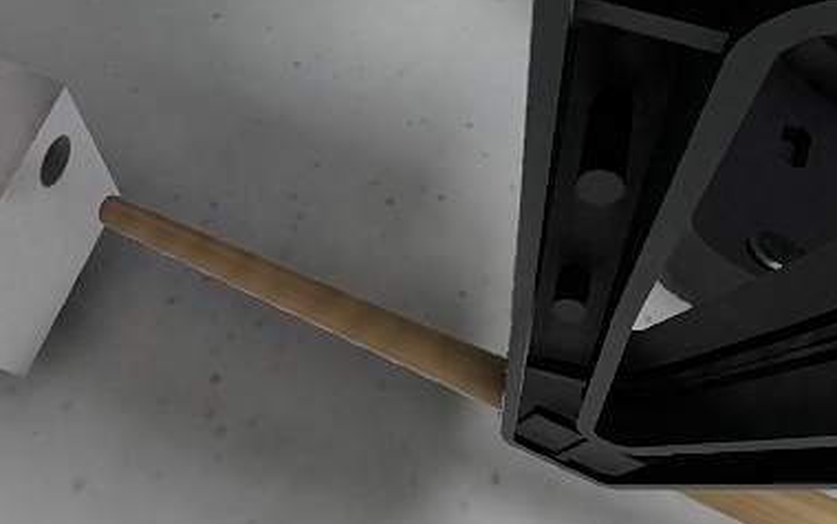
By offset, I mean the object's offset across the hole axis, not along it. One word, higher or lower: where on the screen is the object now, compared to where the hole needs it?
lower
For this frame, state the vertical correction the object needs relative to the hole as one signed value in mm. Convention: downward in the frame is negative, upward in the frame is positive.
+3 mm
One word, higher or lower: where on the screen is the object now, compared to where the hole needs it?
lower
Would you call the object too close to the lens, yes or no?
No
